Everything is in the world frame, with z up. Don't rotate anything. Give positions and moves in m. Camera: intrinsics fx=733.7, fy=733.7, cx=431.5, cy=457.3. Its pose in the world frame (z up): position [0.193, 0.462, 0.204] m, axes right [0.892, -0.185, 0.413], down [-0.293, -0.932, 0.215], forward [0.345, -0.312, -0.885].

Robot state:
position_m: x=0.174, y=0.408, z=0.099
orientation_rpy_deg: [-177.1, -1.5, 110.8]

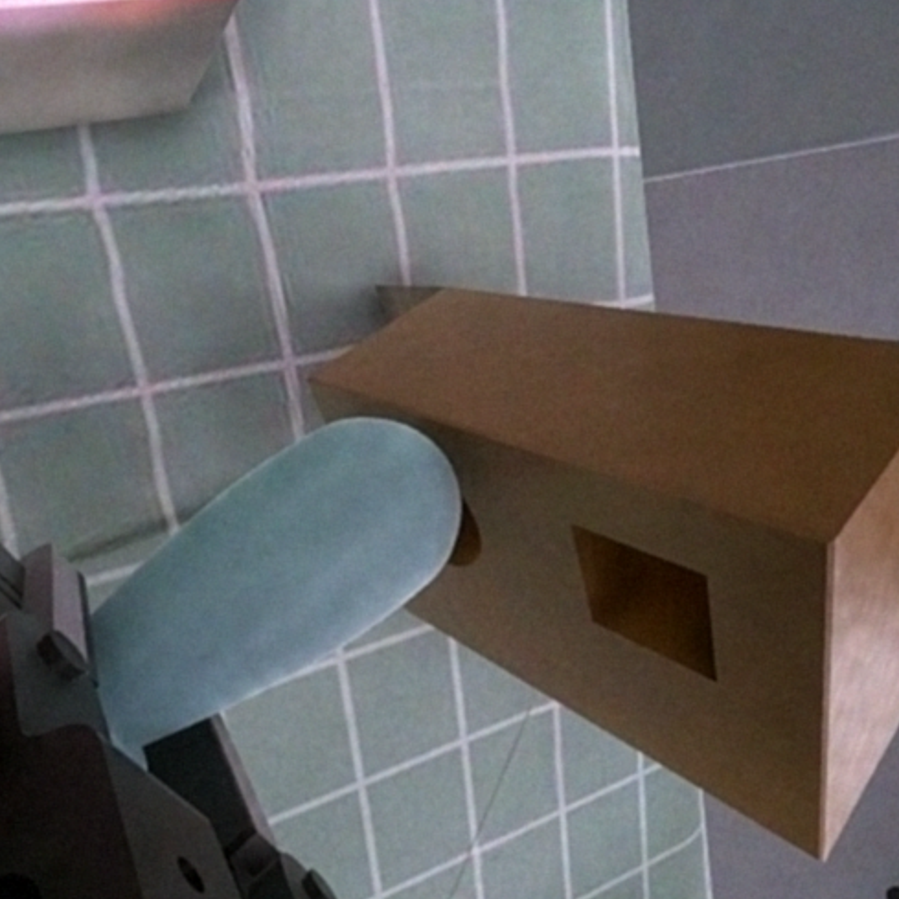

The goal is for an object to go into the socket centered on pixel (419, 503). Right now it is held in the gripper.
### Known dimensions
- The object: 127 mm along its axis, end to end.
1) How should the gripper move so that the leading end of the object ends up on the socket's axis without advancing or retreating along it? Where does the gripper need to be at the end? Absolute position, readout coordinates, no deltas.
x=0.173, y=0.394, z=0.083

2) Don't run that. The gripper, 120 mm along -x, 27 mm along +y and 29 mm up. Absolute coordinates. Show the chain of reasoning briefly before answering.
Now at x=0.174, y=0.408, z=0.099
Move by x=-0.120, y=0.027, z=0.029
x: 0.174 - 0.120 = 0.054
y: 0.408 + 0.027 = 0.435
z: 0.099 + 0.029 = 0.128
So: x=0.054, y=0.435, z=0.128
